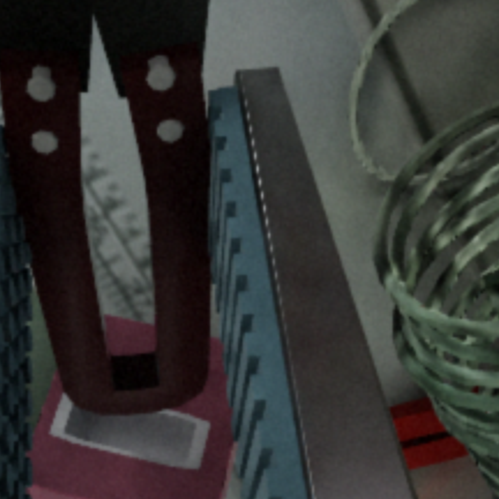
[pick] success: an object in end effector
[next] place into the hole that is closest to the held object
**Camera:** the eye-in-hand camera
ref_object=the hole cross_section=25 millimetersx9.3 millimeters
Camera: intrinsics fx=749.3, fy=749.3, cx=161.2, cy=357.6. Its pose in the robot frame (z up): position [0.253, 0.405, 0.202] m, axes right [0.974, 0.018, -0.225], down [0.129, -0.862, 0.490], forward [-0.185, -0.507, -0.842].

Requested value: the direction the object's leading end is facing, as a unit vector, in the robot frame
[-0.05, -0.91, -0.42]
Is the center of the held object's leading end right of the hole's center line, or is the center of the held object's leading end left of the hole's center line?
right
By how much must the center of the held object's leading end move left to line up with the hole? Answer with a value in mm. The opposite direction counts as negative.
2.4
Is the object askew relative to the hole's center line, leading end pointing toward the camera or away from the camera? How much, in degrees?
toward, 8 deg
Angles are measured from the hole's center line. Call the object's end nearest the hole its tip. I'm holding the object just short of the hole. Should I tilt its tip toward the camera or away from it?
Away from the camera.
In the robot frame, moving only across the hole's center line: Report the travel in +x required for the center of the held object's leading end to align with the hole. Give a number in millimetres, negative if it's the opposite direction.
-2.4
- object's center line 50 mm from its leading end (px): (113, 182)
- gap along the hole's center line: 15.8 mm
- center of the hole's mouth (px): (129, 428)
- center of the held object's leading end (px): (138, 396)
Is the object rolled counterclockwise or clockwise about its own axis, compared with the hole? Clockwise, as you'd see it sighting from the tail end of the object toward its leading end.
counterclockwise
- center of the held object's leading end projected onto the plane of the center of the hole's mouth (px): (142, 429)
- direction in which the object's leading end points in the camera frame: [0.03, 0.57, 0.82]
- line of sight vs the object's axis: 32 deg
